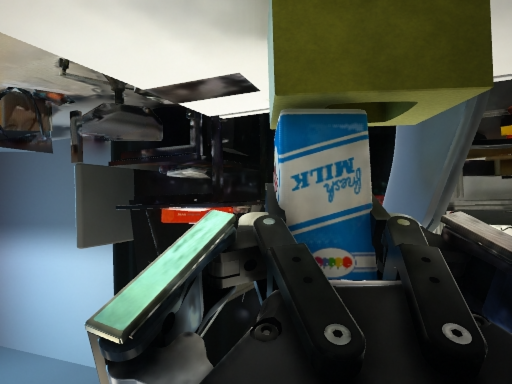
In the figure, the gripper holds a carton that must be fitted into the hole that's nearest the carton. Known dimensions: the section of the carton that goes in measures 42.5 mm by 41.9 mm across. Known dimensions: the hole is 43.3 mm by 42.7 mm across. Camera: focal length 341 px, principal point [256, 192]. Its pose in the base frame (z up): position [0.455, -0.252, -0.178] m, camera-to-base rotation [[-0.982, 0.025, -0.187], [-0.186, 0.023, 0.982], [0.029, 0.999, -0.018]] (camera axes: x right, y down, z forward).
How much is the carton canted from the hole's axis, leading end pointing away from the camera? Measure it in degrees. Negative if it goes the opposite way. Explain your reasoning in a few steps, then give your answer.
If it were straight, the carton would be seen about 78° from end-on
It's seen about 69° from end-on
Its rear end leans 78 - 69 = 9° nearer to the camera, so its leading end points further from the camera
Answer: 9
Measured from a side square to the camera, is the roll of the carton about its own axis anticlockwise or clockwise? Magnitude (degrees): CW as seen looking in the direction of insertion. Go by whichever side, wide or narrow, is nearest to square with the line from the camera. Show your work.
Across its leading end, its midline runs from [276, 124] to [354, 124]
Square to the camera, that would run from [277, 126] to [355, 121]
So it's rolled about 11° clockwise
Answer: clockwise, 11 degrees
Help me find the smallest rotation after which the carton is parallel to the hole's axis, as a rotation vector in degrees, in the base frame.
[-9, -3, 0]
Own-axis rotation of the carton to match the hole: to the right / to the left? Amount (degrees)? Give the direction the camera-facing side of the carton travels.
left, 2 degrees
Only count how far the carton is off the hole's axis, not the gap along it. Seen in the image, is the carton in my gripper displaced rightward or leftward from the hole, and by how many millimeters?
Leftward, 21.9 mm
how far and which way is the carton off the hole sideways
21.9 mm left
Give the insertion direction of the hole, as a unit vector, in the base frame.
[0.00, 0.00, -1.00]
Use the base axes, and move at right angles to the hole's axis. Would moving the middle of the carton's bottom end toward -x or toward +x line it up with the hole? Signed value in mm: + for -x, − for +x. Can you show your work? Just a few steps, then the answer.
Move to the right ≈ 21.9 mm, along [-0.91, -0.42, 0.00]
Move further from the camera ≈ 6.6 mm, along [-0.42, 0.91, 0.00]
x: 21.9 × -0.91 + 6.6 × -0.42 = -22.7 mm
Answer: 22.7
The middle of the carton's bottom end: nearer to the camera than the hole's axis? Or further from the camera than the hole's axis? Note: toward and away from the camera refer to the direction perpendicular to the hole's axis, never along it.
nearer
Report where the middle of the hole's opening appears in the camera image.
[360, 114]
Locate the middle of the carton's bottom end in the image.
[315, 124]
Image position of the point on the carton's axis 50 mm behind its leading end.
[319, 225]
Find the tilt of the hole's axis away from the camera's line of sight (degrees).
77 degrees
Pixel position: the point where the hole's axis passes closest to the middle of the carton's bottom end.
[361, 123]
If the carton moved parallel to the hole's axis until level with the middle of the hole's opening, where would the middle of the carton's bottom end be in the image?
[315, 115]
